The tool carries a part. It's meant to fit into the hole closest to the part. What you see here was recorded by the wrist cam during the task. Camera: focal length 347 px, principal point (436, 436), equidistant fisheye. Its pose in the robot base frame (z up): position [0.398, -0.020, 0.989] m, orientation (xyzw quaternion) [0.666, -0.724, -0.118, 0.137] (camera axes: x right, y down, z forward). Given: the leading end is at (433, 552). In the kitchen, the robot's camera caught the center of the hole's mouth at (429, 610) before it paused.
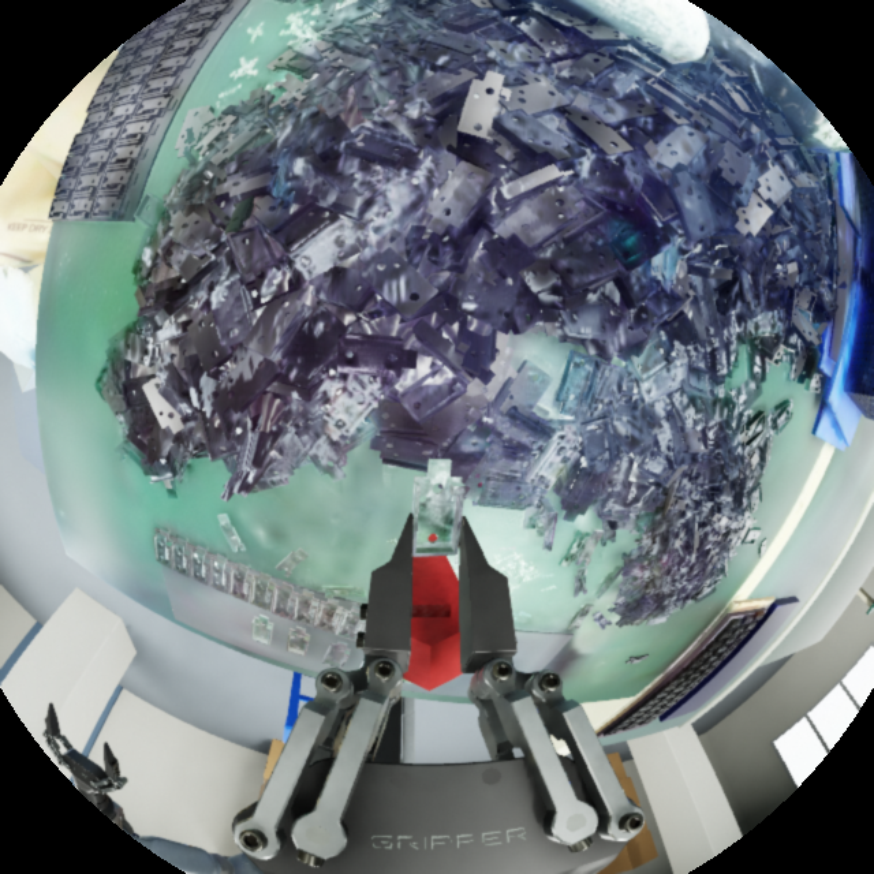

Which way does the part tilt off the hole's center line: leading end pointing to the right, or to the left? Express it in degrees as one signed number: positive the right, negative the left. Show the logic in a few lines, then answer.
Leading end at (433, 552)
30 mm back along its center line: (439, 481)
If it were straight, that would be at (434, 487)
The difference has a component of 4.8 px to the right
At about 2.74 px/mm, that's 4.8 / 2.74 = 1.8 mm
Its tail end leans asin(1.8 / 30) = 3° that way, so its leading end points to the left
=> -3

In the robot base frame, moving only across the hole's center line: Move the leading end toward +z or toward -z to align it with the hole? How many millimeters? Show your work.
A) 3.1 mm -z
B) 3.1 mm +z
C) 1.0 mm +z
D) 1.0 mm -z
Move to the right ≈ -0.9 mm, along [-0.10, -0.99, 0.04]
Move away from the viewer ≈ -3.1 mm, along [0.00, -0.04, -1.00]
z: -0.9 × 0.04 + -3.1 × -1.0 = 3.1 mm
=> B

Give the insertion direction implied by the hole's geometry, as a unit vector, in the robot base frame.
[-0.99, 0.10, 0.00]

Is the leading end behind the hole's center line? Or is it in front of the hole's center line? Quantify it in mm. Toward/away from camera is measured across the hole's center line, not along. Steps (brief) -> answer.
Leading end at (433, 552), hole at (429, 610)
Gap along the axis ≈ 32.6 mm
Pushed straight in, it lands at (431, 605)
Its miss has a component of 5.0 px away from the viewer
Scale that way ≈ 1.61 px/mm
Offset = 5.0 / 1.61 = 3.1 mm
=> 3.1 mm behind

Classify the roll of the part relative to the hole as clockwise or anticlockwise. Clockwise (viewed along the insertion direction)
Anticlockwise

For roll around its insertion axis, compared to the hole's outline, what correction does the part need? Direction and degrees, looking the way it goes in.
Clockwise 10°

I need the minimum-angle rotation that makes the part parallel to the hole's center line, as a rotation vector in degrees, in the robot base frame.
[-1, -12, 4]

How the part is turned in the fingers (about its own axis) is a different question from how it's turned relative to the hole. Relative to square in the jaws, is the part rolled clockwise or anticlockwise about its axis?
Anticlockwise

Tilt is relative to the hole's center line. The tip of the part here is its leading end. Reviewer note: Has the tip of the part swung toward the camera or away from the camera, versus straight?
The tip has swung 12° toward the camera.

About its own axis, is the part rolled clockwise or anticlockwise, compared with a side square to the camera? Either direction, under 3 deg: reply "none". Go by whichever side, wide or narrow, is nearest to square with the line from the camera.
Anticlockwise

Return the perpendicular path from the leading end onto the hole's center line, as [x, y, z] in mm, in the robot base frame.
[0.1, 1.1, 3.1]

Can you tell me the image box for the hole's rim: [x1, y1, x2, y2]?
[406, 604, 452, 617]

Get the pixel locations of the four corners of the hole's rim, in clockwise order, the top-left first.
(407, 604), (451, 604), (452, 616), (406, 617)

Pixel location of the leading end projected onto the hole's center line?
(430, 557)

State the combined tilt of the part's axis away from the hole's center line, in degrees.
13
